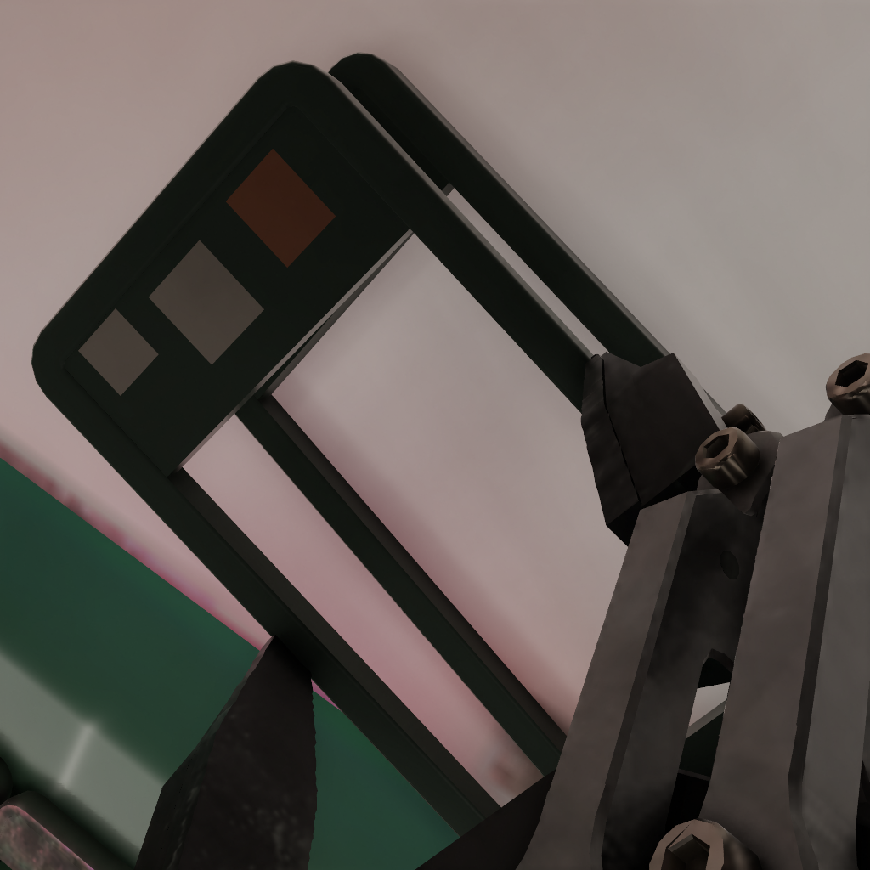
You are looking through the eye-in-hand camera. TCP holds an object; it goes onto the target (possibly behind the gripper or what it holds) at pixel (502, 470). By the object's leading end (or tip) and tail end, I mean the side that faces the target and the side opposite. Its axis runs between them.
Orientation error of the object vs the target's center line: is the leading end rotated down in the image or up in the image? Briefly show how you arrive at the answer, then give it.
Leading end at x=479, y=552
10 mm back along its center line: x=469, y=572
If it were straight, that would be at x=460, y=567
The difference has a component of 3.3 px down in the image
At about 5.74 px/mm, that's 3.3 / 5.74 = 0.6 mm
Its tail end leans asin(0.6 / 10) = 3° that way, so its leading end points up in the image
Final answer: Up

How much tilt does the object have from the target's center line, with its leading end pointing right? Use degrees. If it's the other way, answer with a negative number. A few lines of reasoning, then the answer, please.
Leading end at x=479, y=552
10 mm back along its center line: x=469, y=572
If it were straight, that would be at x=460, y=567
The difference has a component of 9.4 px right
At about 5.64 px/mm, that's 9.4 / 5.64 = 1.7 mm
Its tail end leans asin(1.7 / 10) = 10° that way, so its leading end points left
Final answer: -10

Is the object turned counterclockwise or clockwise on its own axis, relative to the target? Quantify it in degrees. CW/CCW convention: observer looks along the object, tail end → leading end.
Clockwise, 2 degrees

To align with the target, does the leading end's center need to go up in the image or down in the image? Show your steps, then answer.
Leading end at x=479, y=552, target at x=502, y=470
Gap along the axis ≈ 22.2 mm
Pushed straight on, it lands at x=514, y=523
Its miss has a component of 51.8 px down in the image
Scale that way ≈ 4.91 px/mm
Offset = 51.8 / 4.91 = 10.5 mm
Final answer: Up
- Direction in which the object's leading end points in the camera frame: [0.20, -0.21, 0.96]
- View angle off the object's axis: 21 degrees
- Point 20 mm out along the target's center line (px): x=469, y=491
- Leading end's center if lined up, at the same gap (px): x=465, y=493
